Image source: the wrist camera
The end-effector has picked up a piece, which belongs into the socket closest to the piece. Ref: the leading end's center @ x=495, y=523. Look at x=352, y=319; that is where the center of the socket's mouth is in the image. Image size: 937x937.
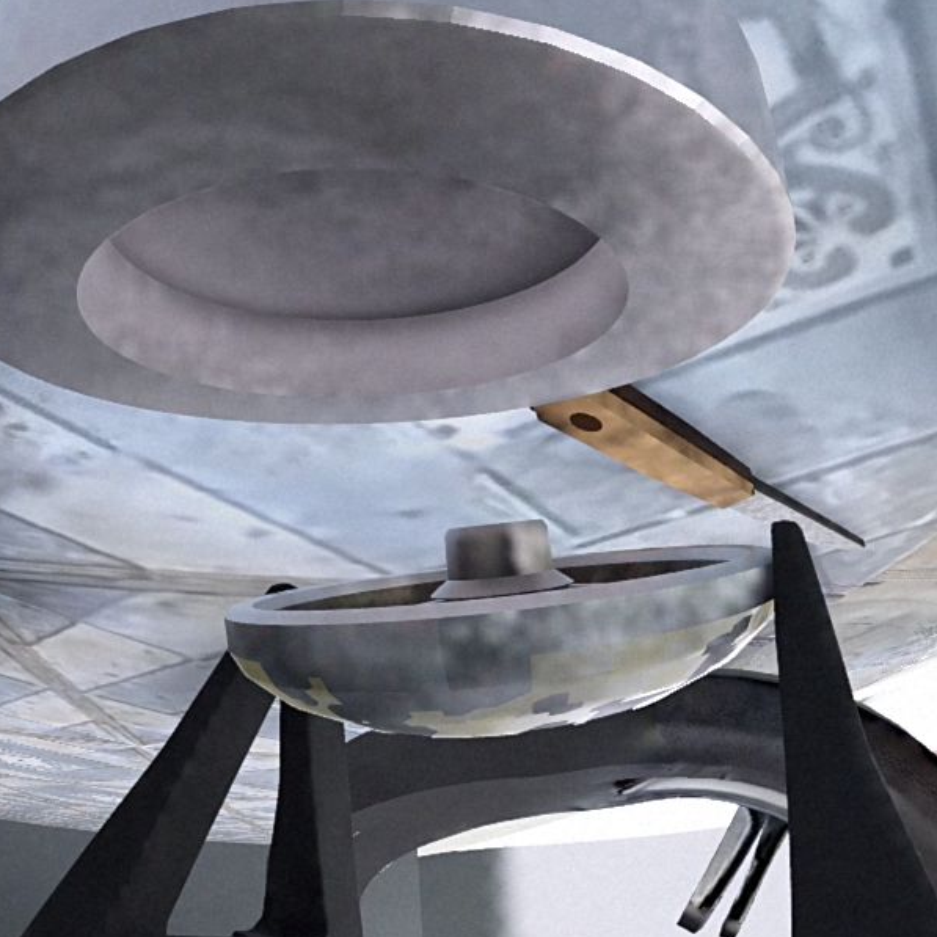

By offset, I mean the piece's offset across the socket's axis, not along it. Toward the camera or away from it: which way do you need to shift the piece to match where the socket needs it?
Toward

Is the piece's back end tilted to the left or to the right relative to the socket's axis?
right

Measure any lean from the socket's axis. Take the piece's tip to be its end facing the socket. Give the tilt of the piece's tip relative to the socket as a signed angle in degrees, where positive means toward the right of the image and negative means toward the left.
-4°

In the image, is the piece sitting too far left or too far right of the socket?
Right

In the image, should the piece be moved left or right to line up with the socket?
Left

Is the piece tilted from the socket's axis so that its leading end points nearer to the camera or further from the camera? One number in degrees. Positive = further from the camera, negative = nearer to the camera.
-6
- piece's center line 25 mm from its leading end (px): x=515, y=699
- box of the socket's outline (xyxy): [76, 168, 627, 397]
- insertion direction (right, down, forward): [-0.06, -0.99, 0.12]
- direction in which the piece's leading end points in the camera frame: [-0.11, -0.99, 0.01]
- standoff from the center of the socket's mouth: 30 mm
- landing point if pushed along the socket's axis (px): x=485, y=321
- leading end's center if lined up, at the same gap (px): x=354, y=528
